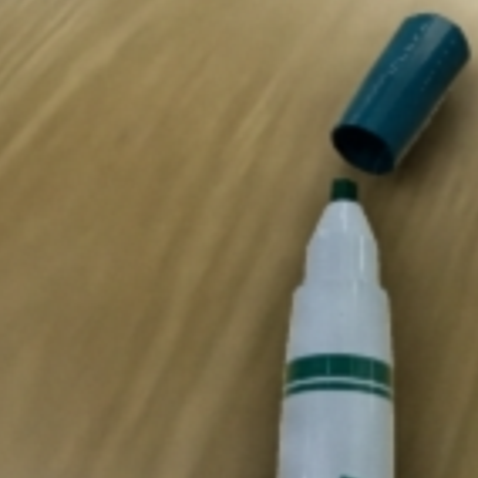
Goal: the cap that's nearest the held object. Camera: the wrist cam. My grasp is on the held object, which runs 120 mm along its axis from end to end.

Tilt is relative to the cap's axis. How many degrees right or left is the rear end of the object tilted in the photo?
25° right.
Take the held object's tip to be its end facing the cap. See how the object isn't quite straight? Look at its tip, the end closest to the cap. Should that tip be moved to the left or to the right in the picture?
Right
